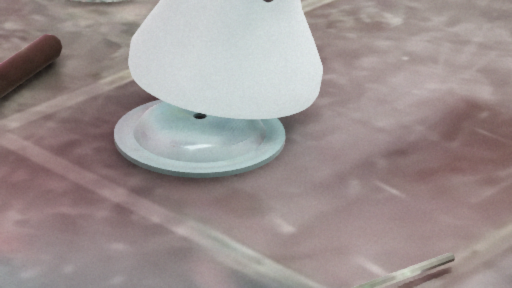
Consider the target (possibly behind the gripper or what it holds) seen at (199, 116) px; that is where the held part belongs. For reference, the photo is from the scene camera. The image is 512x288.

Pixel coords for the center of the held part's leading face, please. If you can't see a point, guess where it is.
x=223, y=79
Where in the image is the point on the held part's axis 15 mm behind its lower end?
x=230, y=33
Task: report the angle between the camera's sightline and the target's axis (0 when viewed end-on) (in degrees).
64°
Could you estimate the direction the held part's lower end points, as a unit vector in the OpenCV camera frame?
[-0.15, 0.90, 0.41]
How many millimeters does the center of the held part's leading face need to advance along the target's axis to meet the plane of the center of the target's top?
4.9 mm
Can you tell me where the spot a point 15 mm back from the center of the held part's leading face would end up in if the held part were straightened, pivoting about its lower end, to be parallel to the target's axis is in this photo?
x=224, y=33
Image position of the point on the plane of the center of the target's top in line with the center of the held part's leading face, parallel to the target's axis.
x=223, y=94
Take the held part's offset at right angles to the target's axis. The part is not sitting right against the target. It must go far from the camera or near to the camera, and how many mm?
Near to the camera, by 14.9 mm.
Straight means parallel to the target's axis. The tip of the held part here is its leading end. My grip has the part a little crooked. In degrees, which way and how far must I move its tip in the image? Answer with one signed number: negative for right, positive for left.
-7°
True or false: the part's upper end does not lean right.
false
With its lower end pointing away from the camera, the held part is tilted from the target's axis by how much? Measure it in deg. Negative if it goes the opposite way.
-3
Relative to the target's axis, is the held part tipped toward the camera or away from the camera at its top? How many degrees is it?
Away, 3°
